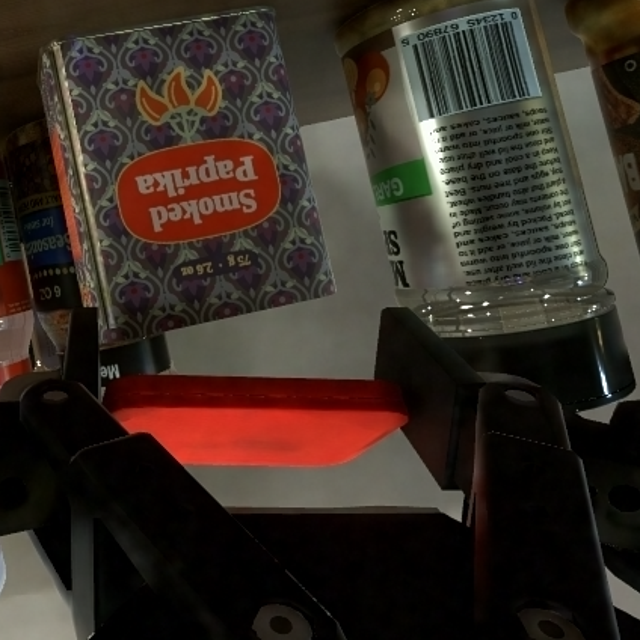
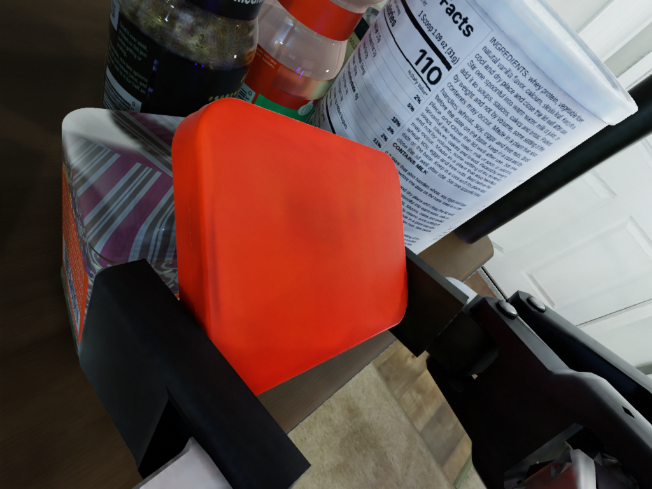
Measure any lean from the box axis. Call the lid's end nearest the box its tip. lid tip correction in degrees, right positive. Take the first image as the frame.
-6
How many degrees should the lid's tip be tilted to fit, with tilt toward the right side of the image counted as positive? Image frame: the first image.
-6°
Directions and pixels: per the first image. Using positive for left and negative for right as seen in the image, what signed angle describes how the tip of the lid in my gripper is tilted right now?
-6°
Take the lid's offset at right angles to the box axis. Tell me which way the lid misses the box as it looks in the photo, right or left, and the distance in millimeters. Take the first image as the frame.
Right, 3 millimeters
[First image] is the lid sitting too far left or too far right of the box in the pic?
too far right
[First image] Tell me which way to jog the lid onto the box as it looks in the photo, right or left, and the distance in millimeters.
Left, 3 millimeters
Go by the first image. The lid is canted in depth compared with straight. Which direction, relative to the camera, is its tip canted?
Away from the camera
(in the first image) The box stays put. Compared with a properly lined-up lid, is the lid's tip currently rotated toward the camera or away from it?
The tip is rotated 30° away from the camera.
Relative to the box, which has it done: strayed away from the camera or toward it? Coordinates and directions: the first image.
toward
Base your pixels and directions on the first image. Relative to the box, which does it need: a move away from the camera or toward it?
away
